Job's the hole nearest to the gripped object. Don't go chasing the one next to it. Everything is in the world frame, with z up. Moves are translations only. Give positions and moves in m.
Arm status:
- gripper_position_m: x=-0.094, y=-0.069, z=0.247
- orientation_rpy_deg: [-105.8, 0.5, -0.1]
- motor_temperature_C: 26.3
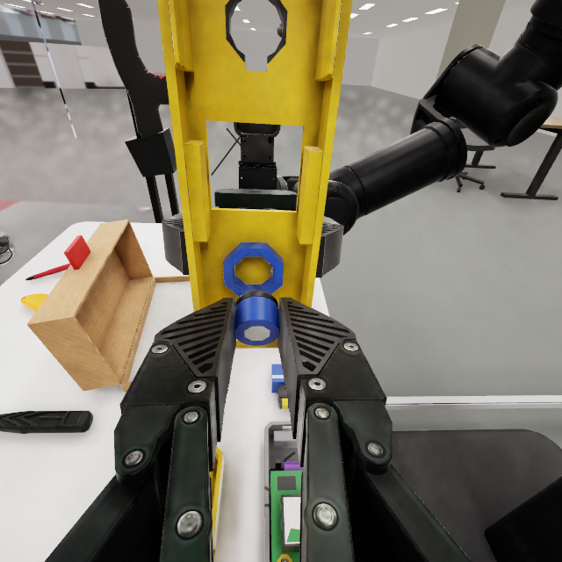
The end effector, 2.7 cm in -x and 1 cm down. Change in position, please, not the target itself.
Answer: x=-0.027, y=0.000, z=-0.010
